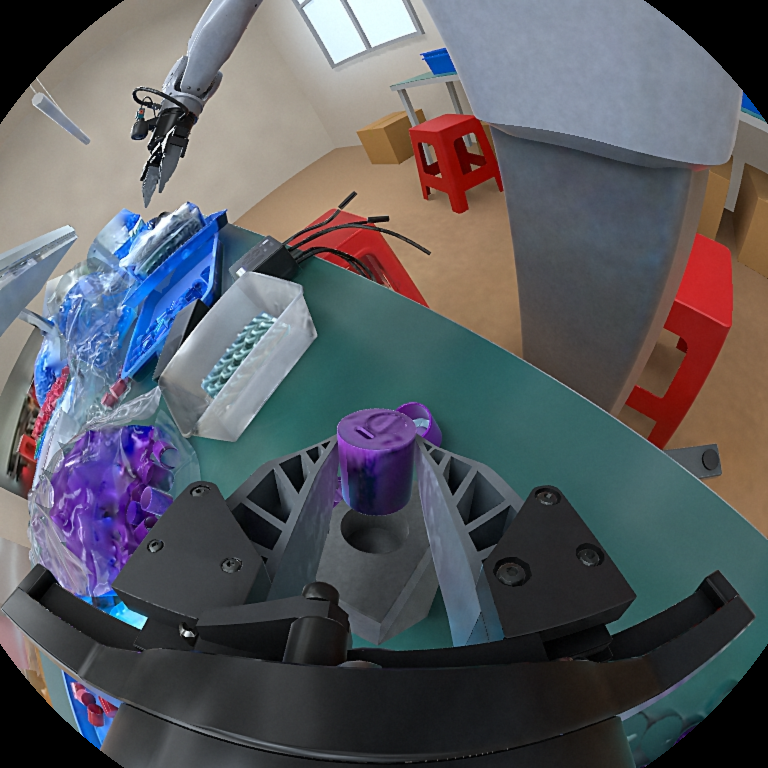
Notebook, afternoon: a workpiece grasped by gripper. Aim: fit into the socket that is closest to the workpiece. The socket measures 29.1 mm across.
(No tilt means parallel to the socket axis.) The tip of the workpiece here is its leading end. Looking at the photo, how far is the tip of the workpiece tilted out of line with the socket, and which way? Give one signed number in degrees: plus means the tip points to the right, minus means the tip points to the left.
3°
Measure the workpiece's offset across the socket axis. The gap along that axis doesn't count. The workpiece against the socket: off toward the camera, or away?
away
